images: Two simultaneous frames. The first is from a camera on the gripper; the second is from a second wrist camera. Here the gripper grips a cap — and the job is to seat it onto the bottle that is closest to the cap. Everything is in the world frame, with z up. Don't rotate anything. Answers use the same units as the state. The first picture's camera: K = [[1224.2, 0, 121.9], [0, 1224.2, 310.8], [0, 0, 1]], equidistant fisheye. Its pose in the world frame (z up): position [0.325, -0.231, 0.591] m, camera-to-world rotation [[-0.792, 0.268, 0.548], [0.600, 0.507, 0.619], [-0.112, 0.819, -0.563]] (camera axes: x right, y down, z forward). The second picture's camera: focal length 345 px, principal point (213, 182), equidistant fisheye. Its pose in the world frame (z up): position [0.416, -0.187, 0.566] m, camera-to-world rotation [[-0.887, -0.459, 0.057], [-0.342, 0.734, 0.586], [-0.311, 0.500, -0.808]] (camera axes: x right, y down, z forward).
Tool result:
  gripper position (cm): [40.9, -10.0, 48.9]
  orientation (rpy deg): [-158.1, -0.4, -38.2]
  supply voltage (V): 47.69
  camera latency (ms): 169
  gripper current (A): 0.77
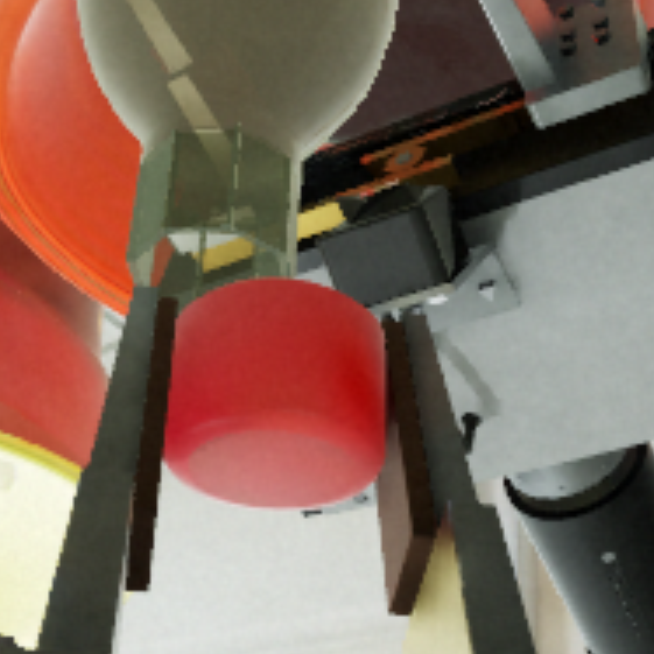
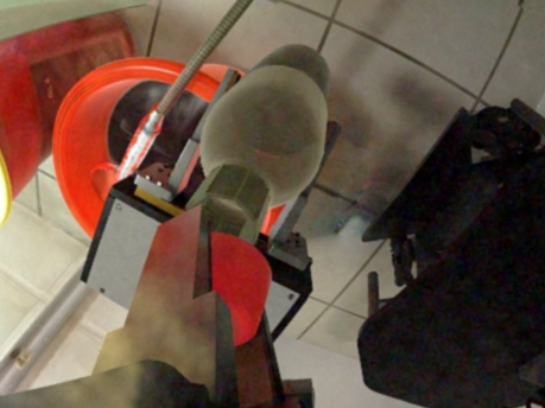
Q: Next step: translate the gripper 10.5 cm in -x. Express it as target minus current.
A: [-10.5, 0.0, 0.0]
